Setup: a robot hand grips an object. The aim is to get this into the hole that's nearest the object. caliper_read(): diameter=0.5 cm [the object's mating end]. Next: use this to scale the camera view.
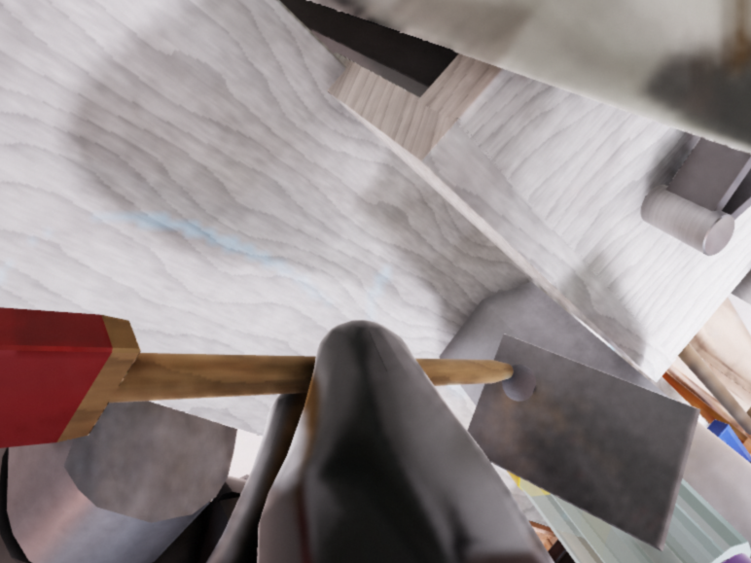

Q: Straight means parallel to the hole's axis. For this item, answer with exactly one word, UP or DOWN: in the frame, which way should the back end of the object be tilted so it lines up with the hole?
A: UP
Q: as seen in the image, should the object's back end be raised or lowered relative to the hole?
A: it should be raised.
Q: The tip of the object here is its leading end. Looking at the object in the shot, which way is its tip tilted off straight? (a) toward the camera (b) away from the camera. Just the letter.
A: a
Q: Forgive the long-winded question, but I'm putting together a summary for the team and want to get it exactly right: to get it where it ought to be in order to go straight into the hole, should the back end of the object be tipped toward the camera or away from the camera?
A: Toward
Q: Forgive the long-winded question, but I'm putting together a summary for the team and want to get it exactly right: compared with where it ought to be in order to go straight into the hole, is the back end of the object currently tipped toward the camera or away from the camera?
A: Away
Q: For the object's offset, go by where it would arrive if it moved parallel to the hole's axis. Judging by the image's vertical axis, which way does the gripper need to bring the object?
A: Down
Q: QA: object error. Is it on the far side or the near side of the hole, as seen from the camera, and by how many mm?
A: Far side, 2.9 mm
